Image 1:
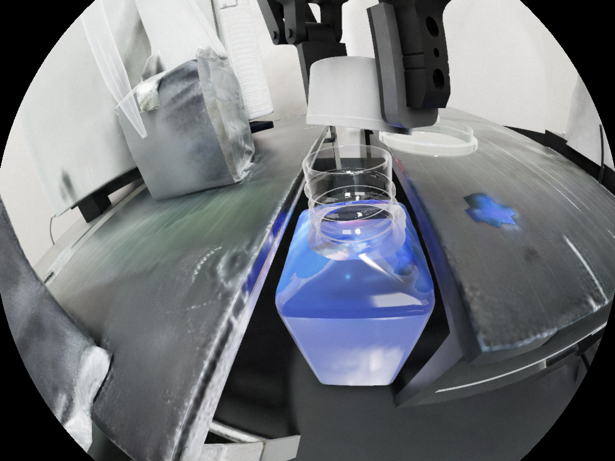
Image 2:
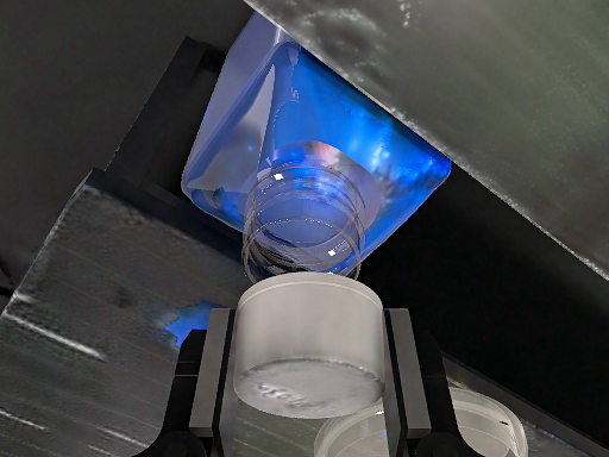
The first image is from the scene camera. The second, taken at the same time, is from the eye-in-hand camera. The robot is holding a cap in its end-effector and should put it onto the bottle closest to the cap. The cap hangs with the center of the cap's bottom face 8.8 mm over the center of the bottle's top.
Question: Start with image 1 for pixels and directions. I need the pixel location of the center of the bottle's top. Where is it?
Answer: (346, 155)
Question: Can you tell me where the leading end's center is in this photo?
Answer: (359, 127)
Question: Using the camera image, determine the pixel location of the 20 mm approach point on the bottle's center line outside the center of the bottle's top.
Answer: (338, 102)
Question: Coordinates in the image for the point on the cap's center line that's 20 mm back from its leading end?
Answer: (362, 78)
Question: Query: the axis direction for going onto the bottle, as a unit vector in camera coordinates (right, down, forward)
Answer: [0.19, 0.79, 0.58]
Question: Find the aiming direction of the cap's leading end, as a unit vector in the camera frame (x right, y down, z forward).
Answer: [-0.03, 0.87, 0.49]
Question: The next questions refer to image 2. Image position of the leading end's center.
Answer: (310, 312)
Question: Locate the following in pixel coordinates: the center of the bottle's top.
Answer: (300, 265)
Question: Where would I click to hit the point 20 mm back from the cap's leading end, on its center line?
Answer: (308, 379)
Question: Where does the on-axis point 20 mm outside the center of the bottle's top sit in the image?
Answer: (298, 316)
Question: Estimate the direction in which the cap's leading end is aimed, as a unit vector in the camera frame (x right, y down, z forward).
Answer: [0.02, -0.78, 0.63]
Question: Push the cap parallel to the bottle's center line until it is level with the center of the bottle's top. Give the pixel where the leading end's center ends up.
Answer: (310, 290)
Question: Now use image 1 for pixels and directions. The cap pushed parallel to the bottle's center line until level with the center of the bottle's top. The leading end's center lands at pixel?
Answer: (361, 148)
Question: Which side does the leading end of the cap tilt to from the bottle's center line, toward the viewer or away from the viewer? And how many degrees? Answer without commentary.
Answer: toward, 9 deg
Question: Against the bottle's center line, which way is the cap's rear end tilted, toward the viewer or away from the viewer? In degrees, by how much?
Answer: away, 9 deg
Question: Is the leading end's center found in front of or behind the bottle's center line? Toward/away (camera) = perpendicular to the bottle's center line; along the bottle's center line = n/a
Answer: behind
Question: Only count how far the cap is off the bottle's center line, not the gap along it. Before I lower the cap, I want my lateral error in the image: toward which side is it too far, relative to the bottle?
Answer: The right.
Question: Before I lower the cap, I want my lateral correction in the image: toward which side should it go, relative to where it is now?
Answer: The left.
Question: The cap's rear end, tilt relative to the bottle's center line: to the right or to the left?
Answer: right
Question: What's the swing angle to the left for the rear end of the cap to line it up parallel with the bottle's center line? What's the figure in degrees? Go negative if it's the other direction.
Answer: 11
